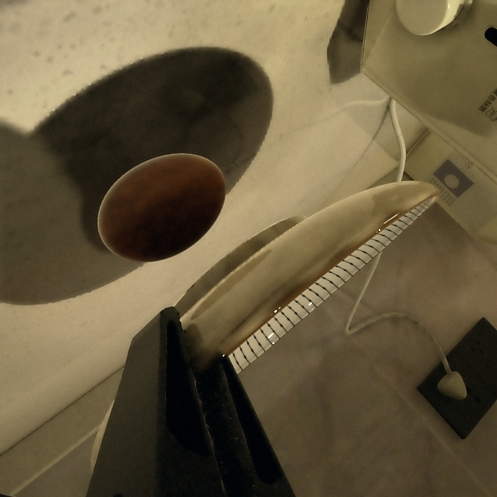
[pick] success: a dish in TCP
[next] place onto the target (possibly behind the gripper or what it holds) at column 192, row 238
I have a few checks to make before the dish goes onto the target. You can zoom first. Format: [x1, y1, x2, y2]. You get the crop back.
[120, 200, 350, 430]
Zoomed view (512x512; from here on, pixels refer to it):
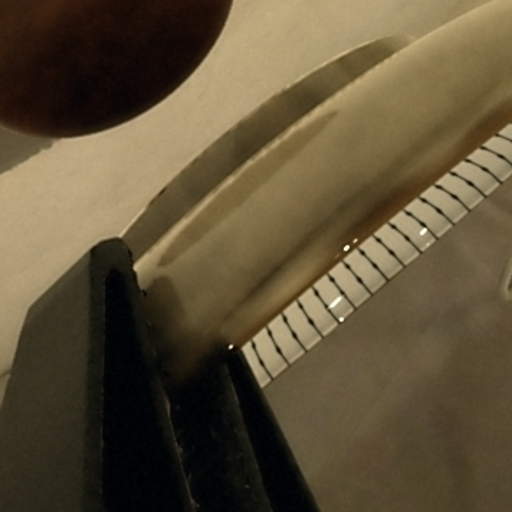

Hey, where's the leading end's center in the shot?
(254, 173)

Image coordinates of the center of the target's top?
(162, 85)

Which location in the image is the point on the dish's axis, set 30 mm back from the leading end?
(348, 287)

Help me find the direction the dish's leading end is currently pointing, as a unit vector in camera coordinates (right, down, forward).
[-0.63, -0.74, 0.22]

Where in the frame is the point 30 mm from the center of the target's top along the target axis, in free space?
(259, 202)

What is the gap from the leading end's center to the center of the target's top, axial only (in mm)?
21.8 mm

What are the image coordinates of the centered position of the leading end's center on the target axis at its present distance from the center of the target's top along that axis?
(232, 169)

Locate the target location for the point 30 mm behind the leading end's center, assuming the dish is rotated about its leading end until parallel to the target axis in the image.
(348, 287)

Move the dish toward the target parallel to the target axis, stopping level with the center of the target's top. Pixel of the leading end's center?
(189, 95)

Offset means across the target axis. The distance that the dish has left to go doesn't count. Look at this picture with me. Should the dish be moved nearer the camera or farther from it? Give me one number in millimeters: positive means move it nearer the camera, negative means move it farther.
+16.8 mm

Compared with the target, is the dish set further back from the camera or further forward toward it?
Further back

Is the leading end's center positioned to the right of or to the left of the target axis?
Right

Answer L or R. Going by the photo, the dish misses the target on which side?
R
